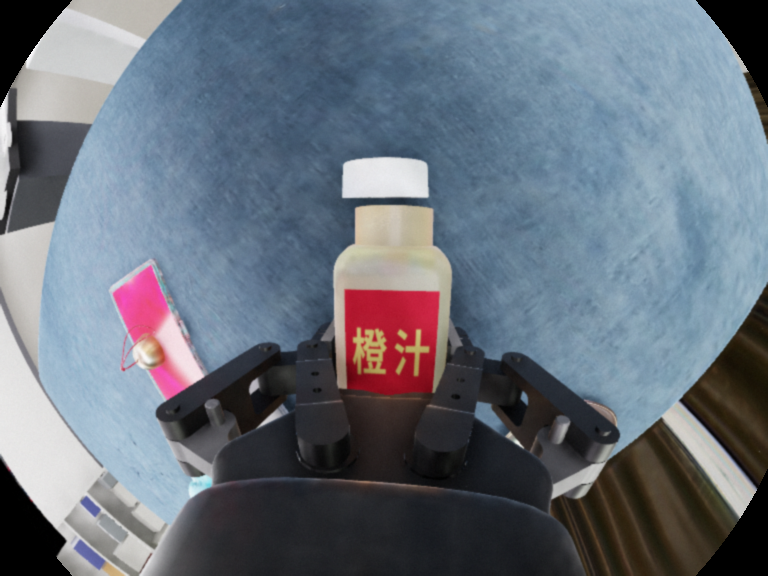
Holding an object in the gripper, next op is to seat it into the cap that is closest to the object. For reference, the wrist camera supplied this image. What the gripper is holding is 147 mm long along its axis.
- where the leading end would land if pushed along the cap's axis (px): [394, 196]
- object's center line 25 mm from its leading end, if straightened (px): [394, 262]
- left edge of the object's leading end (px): [355, 208]
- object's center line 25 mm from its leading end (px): [393, 263]
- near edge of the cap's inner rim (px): [384, 196]
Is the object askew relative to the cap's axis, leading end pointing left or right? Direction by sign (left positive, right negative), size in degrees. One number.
-1
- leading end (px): [394, 208]
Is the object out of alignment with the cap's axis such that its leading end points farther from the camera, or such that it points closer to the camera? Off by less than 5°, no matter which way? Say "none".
farther
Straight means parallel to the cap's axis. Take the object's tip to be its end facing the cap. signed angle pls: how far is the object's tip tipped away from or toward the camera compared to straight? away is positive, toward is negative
+7°
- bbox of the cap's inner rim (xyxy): [347, 196, 423, 197]
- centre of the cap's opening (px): [385, 197]
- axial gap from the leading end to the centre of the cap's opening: 5.4 mm
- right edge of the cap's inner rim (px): [423, 197]
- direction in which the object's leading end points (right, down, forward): [0.01, -0.98, -0.18]
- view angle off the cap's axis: 90°
